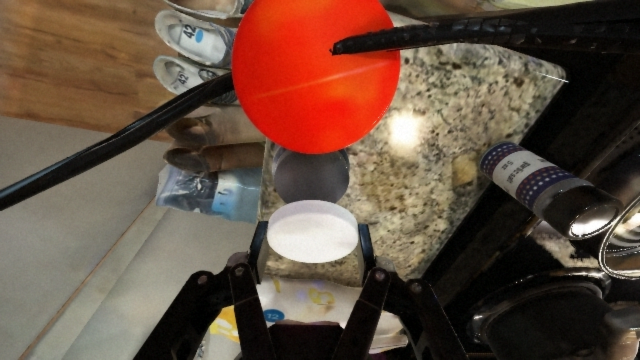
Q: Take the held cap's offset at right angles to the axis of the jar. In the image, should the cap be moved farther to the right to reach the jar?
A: Yes
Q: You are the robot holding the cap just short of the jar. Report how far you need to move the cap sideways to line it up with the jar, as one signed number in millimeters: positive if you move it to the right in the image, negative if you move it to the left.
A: +3 mm
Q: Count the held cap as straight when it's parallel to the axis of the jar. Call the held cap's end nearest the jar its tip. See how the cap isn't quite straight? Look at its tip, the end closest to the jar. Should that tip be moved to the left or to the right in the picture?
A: Left
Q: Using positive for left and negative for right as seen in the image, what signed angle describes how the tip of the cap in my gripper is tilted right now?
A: -6°
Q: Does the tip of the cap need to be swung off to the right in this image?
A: No.
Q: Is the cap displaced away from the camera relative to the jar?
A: Yes
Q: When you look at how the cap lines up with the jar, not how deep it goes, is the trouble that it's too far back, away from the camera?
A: Yes
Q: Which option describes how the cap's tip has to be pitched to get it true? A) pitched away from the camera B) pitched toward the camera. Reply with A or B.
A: A
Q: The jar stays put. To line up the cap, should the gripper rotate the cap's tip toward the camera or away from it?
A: Rotate the tip 11° away from the camera.
